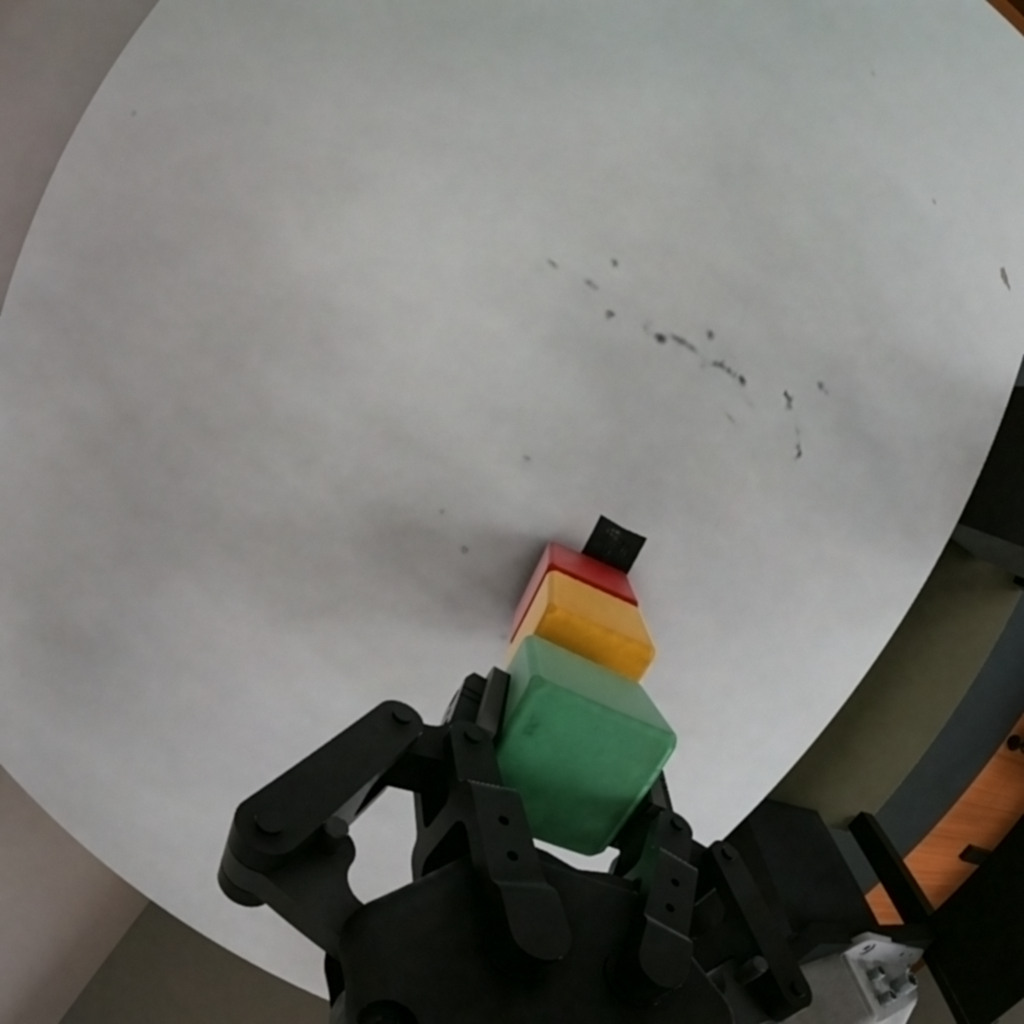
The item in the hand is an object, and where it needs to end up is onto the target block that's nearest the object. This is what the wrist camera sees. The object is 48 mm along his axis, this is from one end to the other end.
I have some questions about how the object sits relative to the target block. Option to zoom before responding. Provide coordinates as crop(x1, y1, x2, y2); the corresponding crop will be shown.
crop(390, 510, 730, 850)
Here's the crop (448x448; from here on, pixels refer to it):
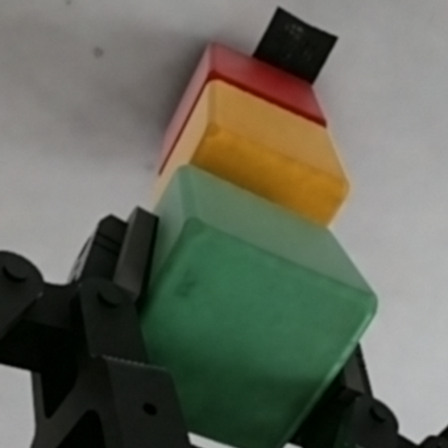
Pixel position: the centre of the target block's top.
(246, 223)
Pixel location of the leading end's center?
(216, 267)
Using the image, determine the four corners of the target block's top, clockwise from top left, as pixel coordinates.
(210, 126), (354, 188), (278, 306), (142, 253)
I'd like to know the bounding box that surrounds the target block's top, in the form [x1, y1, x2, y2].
[142, 126, 354, 306]
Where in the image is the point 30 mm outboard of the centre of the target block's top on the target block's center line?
(250, 279)
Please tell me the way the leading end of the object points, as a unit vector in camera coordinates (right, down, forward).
[-0.01, -0.03, 1.00]
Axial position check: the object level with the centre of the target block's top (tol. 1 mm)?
no
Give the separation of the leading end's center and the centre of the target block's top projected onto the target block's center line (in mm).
18.3
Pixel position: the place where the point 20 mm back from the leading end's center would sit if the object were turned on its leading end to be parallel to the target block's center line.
(216, 310)
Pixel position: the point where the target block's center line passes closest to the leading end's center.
(249, 255)
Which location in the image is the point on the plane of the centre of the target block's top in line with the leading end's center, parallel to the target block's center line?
(217, 234)
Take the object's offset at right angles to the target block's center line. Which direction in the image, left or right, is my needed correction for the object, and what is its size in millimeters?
Right, 8.9 mm
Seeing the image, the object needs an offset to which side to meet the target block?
The right
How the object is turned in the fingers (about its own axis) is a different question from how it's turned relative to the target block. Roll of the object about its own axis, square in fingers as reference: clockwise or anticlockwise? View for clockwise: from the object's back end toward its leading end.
anticlockwise
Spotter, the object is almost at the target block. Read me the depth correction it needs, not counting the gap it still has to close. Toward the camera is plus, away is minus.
+3.5 mm
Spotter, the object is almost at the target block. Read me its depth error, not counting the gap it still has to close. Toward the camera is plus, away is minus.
-3.5 mm
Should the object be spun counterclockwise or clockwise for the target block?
Counterclockwise
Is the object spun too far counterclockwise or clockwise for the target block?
Clockwise
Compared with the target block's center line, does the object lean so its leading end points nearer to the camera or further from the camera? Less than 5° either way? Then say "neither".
further
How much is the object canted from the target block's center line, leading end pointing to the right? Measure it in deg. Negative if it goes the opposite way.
-6
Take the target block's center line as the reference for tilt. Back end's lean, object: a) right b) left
a
